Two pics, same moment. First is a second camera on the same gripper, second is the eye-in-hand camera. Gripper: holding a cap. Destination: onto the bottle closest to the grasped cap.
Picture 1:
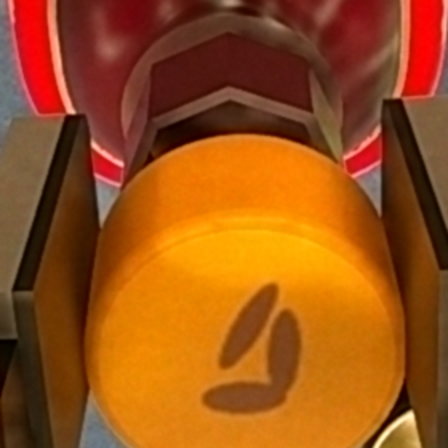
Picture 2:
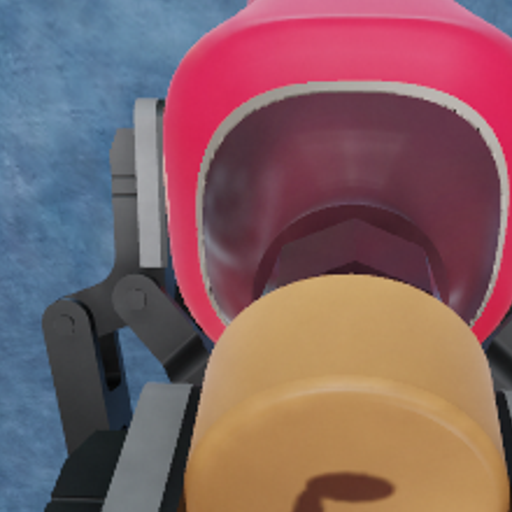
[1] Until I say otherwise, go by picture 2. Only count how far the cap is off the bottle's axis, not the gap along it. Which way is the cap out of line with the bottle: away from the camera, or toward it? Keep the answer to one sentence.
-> It is out of line toward the camera.

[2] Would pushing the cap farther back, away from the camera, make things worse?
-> No

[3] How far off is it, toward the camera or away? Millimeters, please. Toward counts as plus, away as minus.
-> +2 mm

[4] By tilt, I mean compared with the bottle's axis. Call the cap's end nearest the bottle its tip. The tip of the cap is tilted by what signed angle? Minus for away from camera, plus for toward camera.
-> +6°

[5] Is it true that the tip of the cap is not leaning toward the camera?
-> No

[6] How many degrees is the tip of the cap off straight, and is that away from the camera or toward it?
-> 6°, toward the camera
